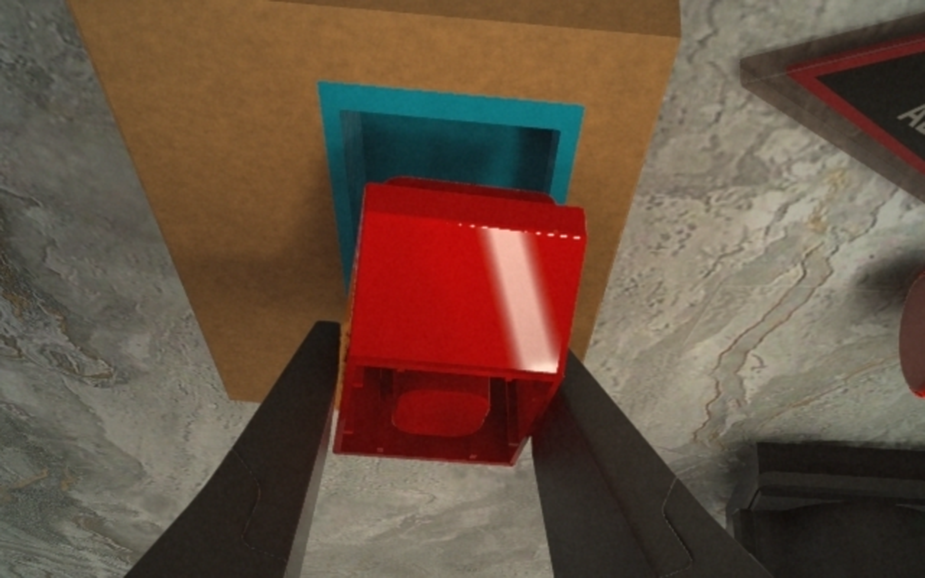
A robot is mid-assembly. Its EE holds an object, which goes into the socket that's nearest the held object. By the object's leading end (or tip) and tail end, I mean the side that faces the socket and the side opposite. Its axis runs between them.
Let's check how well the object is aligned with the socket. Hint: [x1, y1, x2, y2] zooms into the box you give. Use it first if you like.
[310, 10, 780, 480]
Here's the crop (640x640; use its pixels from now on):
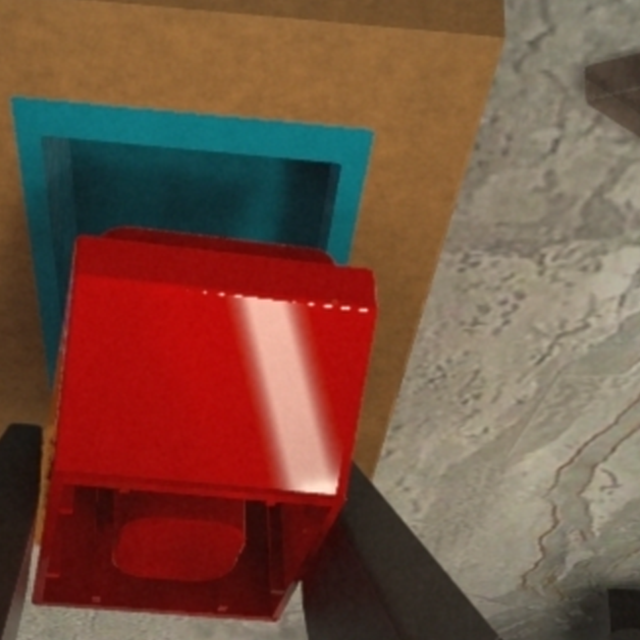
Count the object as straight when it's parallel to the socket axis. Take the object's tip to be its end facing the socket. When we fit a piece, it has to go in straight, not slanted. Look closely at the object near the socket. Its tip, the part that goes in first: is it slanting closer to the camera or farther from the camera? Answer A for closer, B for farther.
B
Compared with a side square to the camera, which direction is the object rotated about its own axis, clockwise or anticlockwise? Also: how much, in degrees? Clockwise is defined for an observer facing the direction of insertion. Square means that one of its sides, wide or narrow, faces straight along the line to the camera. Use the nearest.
clockwise, 9°
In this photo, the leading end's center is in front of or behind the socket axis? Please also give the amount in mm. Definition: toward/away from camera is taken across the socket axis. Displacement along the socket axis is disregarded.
0 mm
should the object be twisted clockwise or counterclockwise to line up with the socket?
counterclockwise
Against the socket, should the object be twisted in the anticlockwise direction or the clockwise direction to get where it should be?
anticlockwise
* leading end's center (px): (178, 386)
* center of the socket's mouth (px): (185, 322)
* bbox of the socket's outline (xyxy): [40, 135, 342, 457]
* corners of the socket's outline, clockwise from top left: (40, 135), (342, 163), (289, 457), (74, 435)
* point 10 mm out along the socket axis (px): (177, 386)
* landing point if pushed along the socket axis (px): (186, 324)
